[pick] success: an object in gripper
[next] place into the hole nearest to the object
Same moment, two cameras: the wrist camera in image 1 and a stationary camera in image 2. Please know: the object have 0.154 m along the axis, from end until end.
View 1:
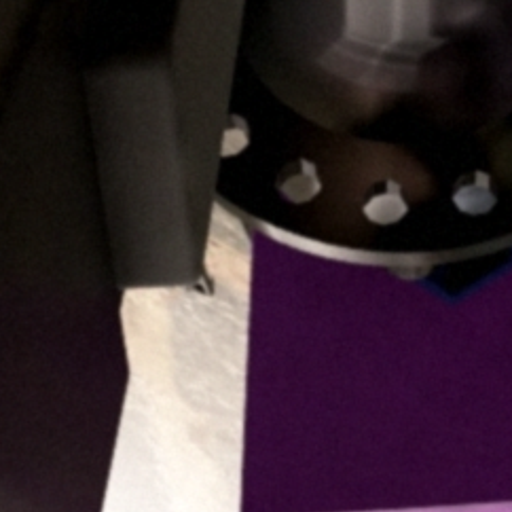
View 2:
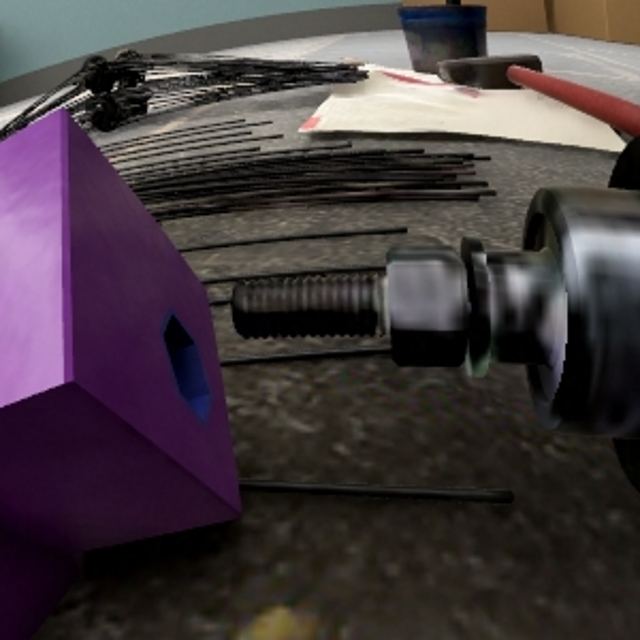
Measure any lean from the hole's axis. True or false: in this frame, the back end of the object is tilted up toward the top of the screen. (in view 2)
False
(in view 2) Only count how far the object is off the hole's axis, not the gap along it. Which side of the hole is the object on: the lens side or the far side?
the lens side
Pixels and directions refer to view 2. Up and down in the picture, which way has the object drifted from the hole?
Up
